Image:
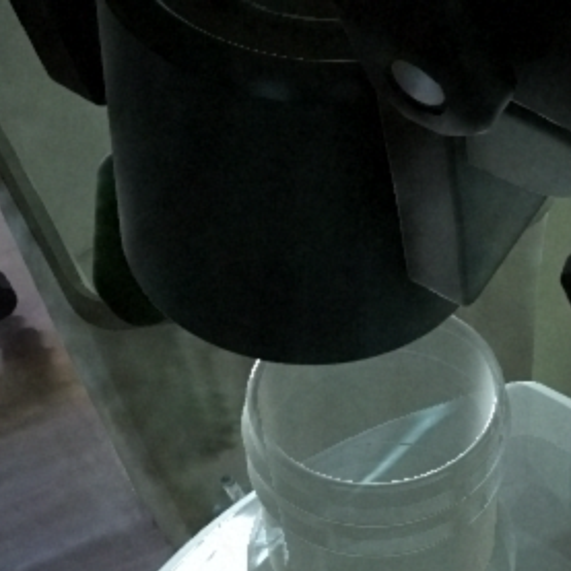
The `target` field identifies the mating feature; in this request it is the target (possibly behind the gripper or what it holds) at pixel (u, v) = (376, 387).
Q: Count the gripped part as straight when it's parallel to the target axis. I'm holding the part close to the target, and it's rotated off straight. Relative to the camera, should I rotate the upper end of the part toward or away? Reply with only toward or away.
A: away
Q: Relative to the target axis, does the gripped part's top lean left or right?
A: right
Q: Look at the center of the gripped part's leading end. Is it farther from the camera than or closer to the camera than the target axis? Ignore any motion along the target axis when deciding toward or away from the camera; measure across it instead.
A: closer
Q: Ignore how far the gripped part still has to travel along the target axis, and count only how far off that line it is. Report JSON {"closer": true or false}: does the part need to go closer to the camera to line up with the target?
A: {"closer": false}
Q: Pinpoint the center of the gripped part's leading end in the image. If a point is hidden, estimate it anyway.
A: [307, 226]
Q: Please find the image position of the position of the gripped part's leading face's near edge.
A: [314, 370]
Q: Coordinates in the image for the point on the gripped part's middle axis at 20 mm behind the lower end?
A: [311, 97]
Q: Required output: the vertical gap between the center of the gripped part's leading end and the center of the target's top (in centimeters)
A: 3.13
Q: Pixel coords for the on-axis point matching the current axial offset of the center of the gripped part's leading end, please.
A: [368, 213]
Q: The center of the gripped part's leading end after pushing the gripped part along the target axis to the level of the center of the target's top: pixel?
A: [323, 401]
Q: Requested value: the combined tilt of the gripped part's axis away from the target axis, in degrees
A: 7
